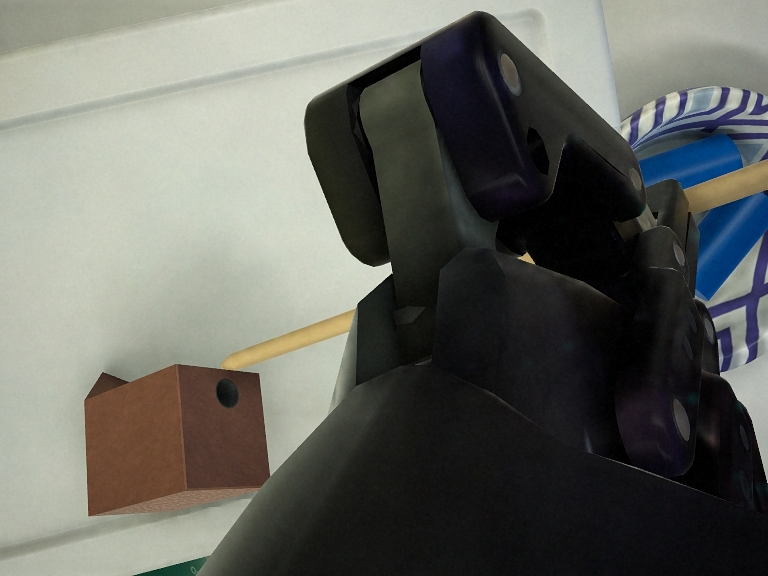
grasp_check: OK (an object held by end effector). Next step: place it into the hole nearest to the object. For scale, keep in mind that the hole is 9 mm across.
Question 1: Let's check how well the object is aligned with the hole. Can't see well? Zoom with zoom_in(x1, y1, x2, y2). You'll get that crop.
zoom_in(170, 300, 300, 430)
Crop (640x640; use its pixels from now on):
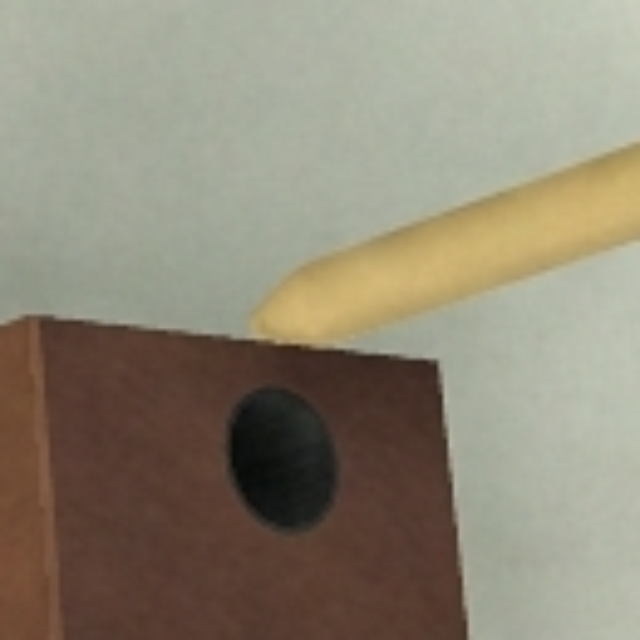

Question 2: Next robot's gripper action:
Tilt the object's rear end 3° toward the viewer, pivoting on its leading end. Shift the object 8.8 mm toward the bottom of the picture and 3.6 mm away from the viewer. Then guide it straight in.
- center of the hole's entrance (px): (282, 460)
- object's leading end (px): (260, 324)
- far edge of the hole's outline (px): (328, 442)
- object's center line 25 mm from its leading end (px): (551, 222)
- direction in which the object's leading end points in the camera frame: [-0.82, 0.30, 0.50]
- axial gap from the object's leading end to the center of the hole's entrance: 5.8 mm
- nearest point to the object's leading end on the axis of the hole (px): (343, 438)
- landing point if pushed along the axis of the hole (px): (199, 347)
